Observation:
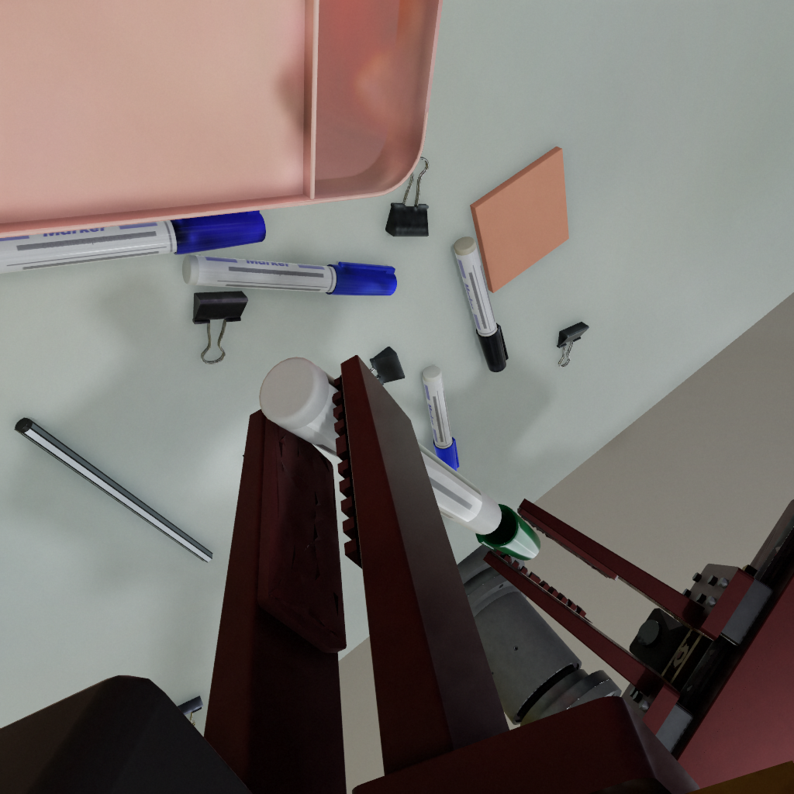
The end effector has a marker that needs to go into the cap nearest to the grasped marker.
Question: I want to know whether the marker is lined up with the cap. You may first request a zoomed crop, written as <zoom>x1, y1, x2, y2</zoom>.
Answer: <zoom>430, 450, 550, 570</zoom>
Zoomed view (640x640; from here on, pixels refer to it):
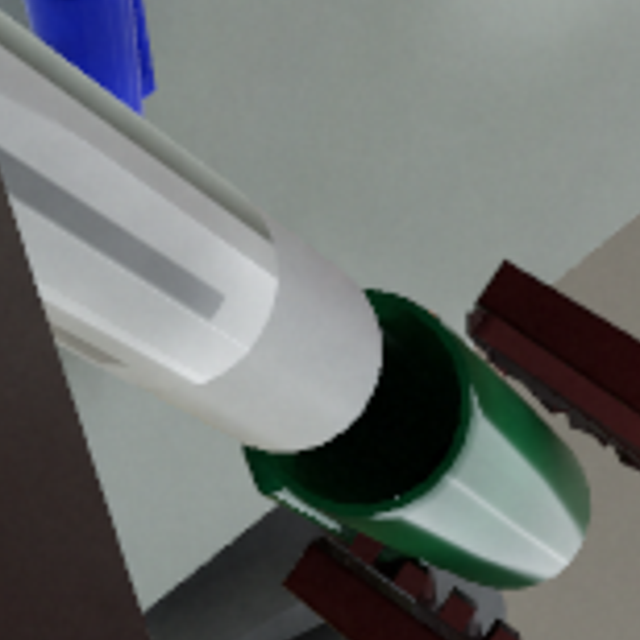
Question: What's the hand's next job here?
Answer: Shift the marker 1.7 mm to the right and 1.1 mm toward the bottom of the picture. Then push it straight in.
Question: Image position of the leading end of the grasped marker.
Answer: [287, 354]
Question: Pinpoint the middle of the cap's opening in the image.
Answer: [359, 400]
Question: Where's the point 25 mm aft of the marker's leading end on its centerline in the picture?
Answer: [164, 274]
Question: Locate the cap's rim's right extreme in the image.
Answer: [461, 391]
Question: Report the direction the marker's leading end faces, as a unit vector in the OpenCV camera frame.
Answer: [0.42, 0.36, 0.83]
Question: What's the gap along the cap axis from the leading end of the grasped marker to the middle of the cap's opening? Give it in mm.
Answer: 11.2 mm
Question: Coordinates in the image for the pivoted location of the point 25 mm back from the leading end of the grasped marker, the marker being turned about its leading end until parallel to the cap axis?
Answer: [166, 269]
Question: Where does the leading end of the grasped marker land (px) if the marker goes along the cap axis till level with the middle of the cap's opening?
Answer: [334, 386]
